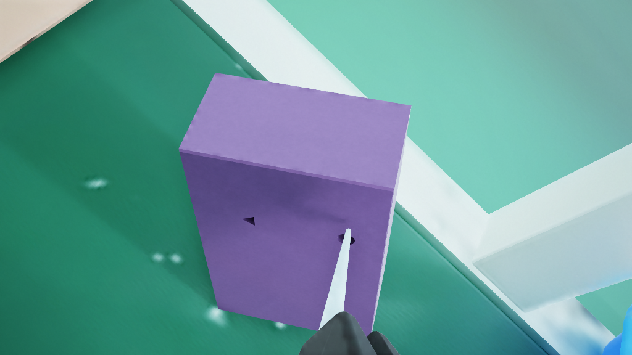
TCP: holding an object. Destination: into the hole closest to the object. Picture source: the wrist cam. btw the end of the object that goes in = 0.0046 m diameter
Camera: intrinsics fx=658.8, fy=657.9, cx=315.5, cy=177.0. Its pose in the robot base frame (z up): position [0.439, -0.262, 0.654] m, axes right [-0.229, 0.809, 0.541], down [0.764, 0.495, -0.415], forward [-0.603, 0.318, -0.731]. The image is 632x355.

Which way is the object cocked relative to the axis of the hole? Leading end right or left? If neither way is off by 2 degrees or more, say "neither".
left

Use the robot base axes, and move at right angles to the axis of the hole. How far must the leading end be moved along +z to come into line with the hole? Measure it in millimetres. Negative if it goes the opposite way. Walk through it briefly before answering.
Move right ≈ -0.1 mm, along [0.00, 0.88, 0.47]
Move to the far side ≈ 9.5 mm, along [0.00, 0.47, -0.88]
z: -0.1 × 0.47 + 9.5 × -0.88 = -8.4 mm
Final answer: -8.4

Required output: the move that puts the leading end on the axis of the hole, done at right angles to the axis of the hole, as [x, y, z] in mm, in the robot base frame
[0.0, 4.4, -8.4]

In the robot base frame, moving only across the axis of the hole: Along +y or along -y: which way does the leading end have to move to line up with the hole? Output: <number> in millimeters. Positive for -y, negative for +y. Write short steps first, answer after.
Move right ≈ -0.1 mm, along [0.00, 0.88, 0.47]
Move to the far side ≈ 9.5 mm, along [0.00, 0.47, -0.88]
y: -0.1 × 0.88 + 9.5 × 0.47 = 4.4 mm
Final answer: -4.4

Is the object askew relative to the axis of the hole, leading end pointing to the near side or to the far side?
far side

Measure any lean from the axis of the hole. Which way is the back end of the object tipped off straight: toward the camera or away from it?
The back end is tipped toward the camera.

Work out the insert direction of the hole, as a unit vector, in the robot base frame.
[-1.00, 0.00, 0.00]

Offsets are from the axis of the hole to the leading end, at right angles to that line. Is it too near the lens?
Yes

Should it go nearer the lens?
No

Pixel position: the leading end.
(348, 230)

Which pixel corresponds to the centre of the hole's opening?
(345, 239)

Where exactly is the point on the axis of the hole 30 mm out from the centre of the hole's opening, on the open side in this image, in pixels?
(322, 335)

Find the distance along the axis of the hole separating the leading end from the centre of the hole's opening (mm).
3.0 mm

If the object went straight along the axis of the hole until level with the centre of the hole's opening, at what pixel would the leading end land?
(350, 221)

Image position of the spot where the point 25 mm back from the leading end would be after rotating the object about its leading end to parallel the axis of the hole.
(328, 312)

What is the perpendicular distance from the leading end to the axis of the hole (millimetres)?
9.5 mm
